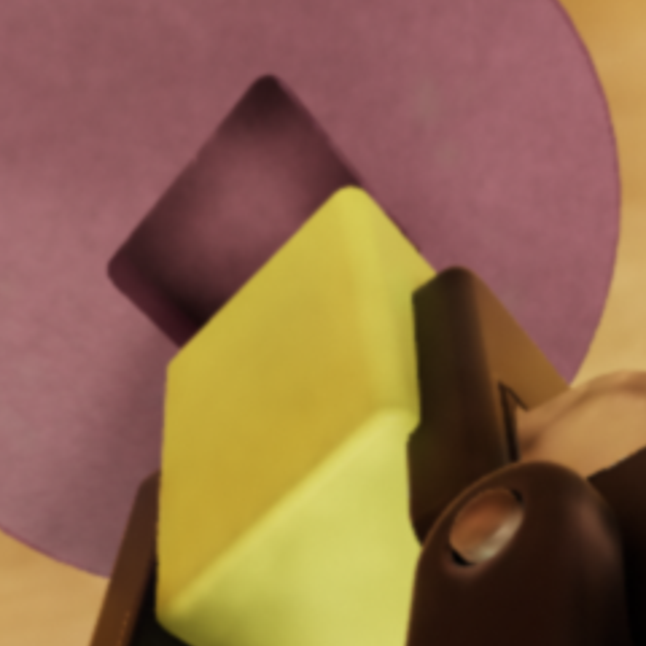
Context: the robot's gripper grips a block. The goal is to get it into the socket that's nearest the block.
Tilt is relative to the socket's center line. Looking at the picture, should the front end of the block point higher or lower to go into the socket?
lower
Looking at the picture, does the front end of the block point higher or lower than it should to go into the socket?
higher
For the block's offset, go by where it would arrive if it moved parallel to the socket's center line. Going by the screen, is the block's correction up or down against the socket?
The correction is up on the screen.
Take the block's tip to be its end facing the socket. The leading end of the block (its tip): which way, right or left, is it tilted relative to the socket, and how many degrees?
Right, 10.2°
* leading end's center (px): (342, 360)
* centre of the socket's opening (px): (270, 260)
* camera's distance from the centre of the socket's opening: 14.5 cm
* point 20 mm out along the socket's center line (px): (307, 322)
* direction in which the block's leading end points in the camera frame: [-0.13, -0.56, 0.82]
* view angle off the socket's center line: 22.0°
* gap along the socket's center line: 23 mm
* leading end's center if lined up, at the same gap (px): (313, 332)
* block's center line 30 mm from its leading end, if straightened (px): (433, 505)
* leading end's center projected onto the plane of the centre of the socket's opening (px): (295, 286)
